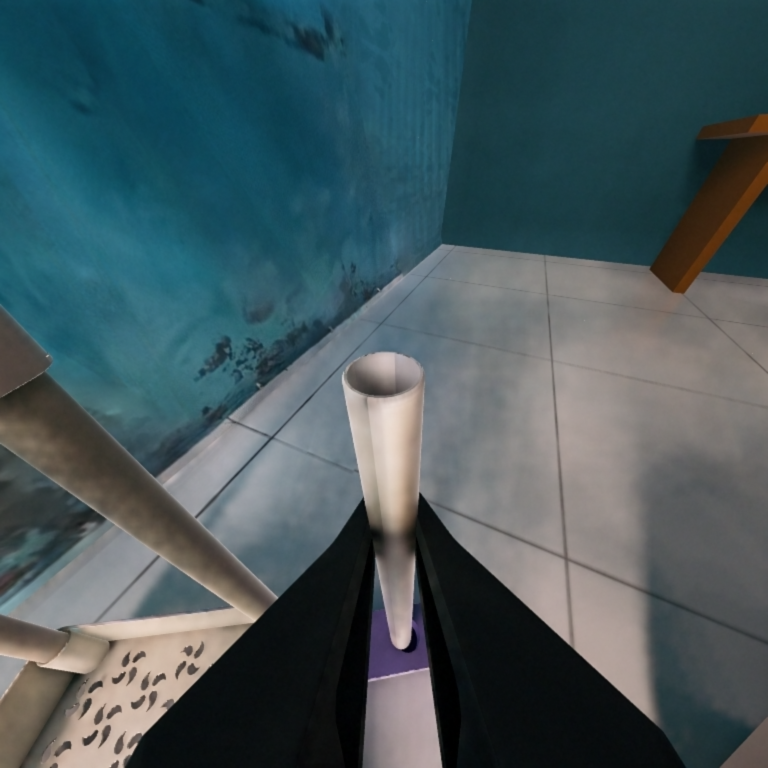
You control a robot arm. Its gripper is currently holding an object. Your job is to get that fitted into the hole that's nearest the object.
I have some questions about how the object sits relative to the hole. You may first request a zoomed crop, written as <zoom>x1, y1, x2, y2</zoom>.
<zoom>330, 600, 430, 700</zoom>
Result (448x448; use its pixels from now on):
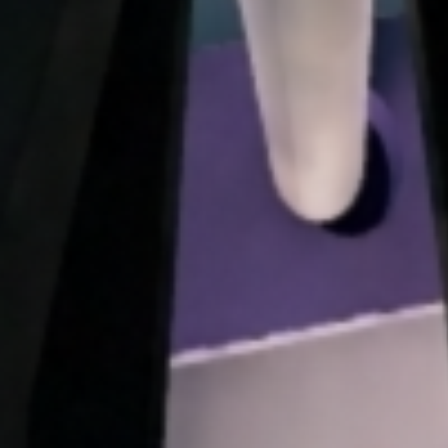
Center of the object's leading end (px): (317, 156)
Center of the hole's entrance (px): (345, 155)
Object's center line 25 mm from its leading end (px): (314, 124)
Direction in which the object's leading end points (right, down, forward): [0.05, 0.79, 0.61]
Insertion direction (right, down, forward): [-0.01, 0.76, 0.65]
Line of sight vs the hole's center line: 7°
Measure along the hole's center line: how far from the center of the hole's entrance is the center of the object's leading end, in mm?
Can't tell exactly from nearly end-on: about 0 to 23 mm. A look from the side would help.
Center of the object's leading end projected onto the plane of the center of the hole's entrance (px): (315, 160)
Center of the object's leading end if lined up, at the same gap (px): (347, 150)
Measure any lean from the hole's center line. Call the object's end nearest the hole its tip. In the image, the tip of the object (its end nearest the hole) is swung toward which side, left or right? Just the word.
right
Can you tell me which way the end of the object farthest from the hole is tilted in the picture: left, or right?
Left
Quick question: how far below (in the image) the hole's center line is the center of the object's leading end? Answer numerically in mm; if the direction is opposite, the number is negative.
1
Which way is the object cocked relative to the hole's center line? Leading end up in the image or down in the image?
Down
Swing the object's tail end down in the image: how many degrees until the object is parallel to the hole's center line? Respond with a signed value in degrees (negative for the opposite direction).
3
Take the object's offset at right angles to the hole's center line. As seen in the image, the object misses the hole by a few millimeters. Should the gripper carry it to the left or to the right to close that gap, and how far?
To the right, 5 mm
